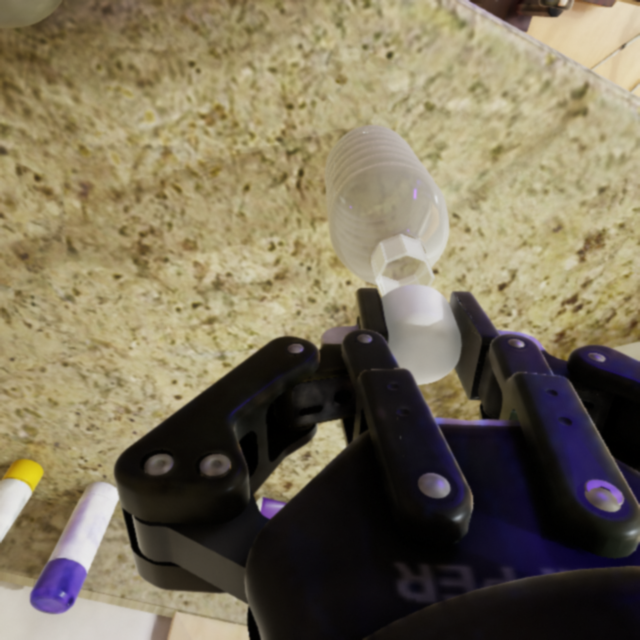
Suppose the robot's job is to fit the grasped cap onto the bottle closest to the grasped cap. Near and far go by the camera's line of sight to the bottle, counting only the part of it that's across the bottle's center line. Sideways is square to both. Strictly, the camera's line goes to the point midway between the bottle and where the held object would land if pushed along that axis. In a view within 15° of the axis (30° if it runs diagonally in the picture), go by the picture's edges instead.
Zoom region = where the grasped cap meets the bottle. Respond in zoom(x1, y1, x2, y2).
zoom(320, 190, 520, 390)
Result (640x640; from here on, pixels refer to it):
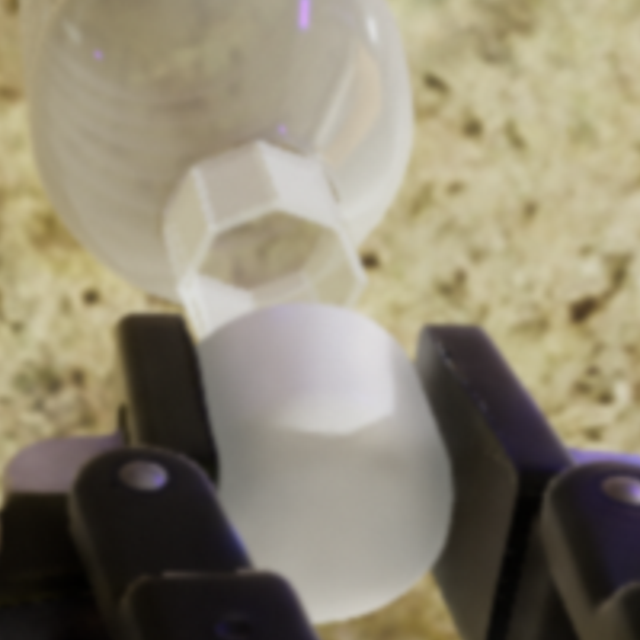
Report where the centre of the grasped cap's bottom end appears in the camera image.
[291, 414]
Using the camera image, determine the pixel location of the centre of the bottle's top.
[272, 286]
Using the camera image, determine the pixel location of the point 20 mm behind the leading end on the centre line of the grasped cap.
[320, 517]
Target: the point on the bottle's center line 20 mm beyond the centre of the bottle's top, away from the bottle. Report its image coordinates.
[299, 368]
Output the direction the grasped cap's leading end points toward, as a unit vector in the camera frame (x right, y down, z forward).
[0.02, -0.52, 0.85]
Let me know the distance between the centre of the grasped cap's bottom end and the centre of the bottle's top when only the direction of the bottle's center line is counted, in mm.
22.4 mm
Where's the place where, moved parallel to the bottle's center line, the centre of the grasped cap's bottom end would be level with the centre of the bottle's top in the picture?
[262, 319]
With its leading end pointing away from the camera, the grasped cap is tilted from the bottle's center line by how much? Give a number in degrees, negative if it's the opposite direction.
+1
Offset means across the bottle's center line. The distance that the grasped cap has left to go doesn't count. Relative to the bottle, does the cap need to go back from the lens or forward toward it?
Forward toward the lens, 4.1 mm.
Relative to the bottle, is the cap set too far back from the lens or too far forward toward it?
Too far back from the lens, 4.1 mm.
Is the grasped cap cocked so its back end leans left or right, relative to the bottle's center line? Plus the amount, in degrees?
left, 1°
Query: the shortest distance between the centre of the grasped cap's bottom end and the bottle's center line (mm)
4.7 mm
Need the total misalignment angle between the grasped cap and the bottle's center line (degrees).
1°
